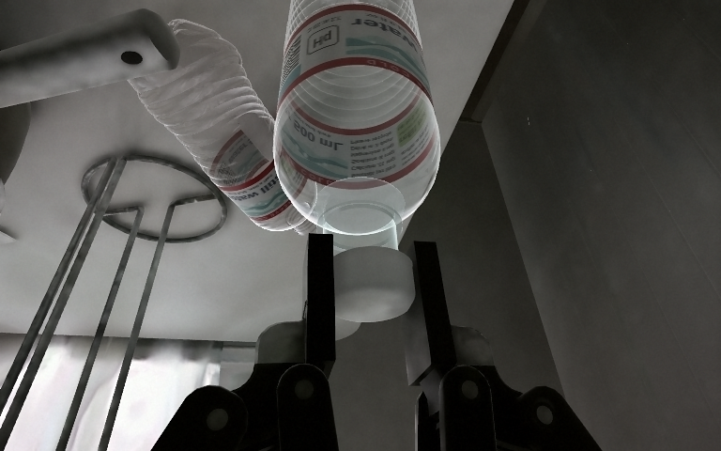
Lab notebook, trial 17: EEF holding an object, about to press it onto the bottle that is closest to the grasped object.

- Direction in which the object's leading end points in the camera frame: [-0.05, -0.80, 0.59]
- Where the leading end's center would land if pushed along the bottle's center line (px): (366, 231)
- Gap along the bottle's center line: 15.2 mm
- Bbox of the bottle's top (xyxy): [315, 203, 402, 254]
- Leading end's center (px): (368, 271)
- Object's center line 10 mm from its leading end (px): (370, 300)
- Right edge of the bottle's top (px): (403, 228)
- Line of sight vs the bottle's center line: 54°
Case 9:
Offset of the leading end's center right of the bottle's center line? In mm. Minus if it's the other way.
2.2
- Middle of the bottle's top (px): (359, 230)
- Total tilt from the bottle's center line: 1°
